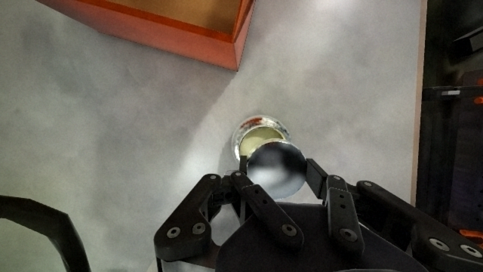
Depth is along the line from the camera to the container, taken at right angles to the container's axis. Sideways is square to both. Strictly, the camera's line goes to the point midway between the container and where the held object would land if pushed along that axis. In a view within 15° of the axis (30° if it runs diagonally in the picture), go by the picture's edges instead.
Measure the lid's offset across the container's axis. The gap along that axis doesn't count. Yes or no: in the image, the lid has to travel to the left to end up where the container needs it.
Yes
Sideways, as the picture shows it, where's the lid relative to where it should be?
Too far right
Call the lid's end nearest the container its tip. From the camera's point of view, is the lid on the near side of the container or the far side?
The far side.
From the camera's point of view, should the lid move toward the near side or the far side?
Toward the near side.
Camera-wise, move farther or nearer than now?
Nearer
